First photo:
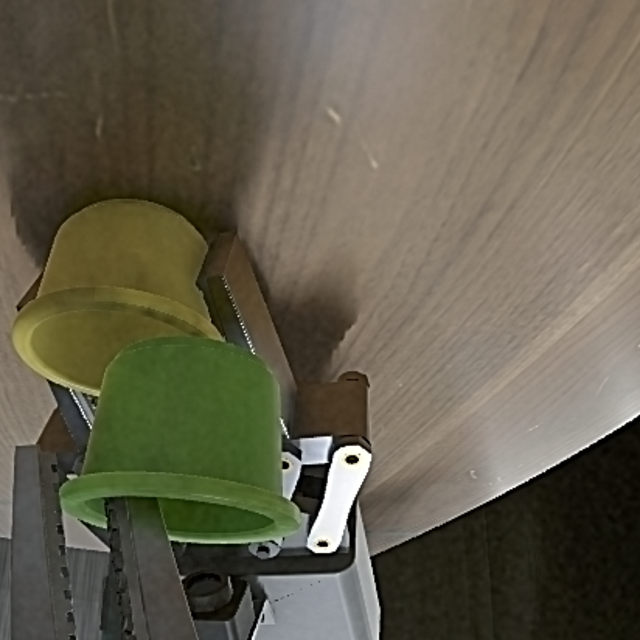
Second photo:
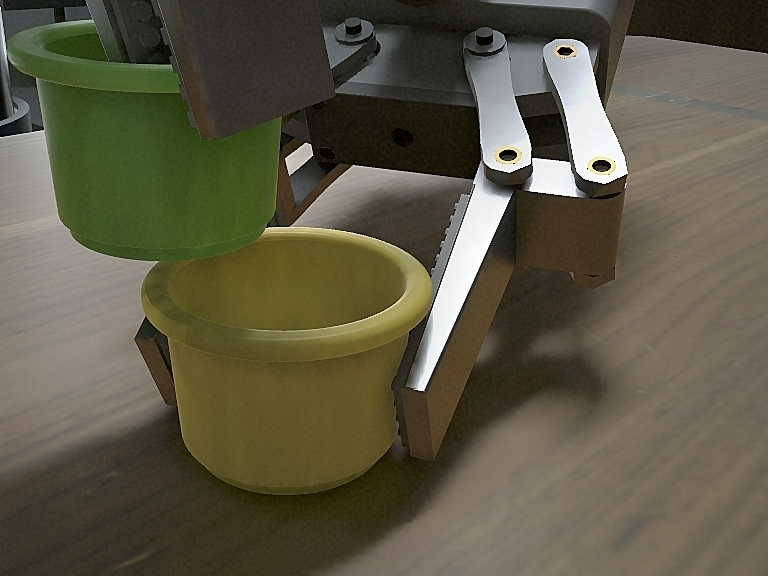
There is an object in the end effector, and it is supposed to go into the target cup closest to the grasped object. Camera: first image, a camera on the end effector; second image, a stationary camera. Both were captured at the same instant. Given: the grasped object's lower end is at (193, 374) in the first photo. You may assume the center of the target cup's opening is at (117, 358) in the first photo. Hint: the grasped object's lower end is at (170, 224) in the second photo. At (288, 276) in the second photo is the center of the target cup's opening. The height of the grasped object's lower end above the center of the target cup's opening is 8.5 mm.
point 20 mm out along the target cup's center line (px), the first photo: (107, 432)
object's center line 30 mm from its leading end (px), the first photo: (180, 502)
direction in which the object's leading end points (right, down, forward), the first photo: [0.09, -0.85, 0.52]
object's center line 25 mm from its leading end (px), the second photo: (164, 93)
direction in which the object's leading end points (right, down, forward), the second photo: [-0.06, 0.91, 0.42]
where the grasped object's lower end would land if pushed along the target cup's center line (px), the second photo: (173, 265)
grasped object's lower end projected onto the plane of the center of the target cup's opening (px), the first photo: (195, 341)
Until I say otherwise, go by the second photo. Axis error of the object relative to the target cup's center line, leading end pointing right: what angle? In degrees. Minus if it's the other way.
-1
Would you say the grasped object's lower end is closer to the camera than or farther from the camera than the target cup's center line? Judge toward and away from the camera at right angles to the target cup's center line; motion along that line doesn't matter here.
farther
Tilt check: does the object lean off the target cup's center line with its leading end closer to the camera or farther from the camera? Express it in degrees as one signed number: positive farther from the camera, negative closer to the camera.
1
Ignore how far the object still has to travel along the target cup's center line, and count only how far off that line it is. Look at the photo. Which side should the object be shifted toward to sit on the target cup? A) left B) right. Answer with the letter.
B
